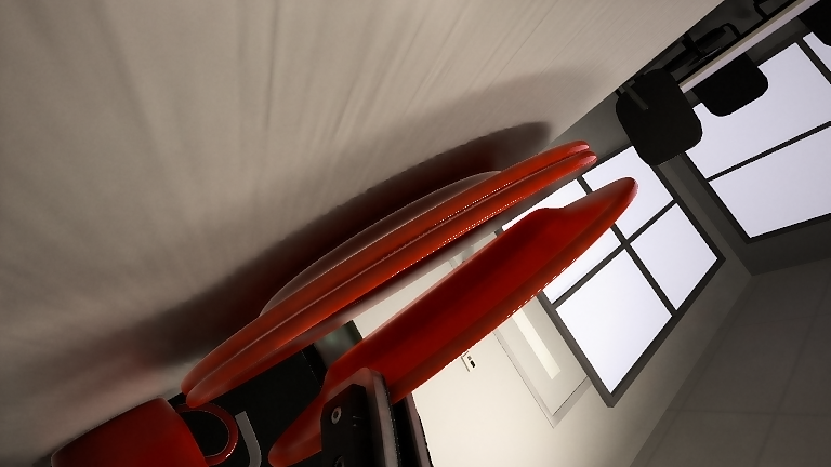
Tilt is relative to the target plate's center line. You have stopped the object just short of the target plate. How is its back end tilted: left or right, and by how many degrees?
Right, 6°
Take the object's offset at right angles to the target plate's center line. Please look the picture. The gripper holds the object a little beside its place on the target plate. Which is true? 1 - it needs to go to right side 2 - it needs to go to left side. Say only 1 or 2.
2
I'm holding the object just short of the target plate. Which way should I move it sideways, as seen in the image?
Left.
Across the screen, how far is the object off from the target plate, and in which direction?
13 mm to the right
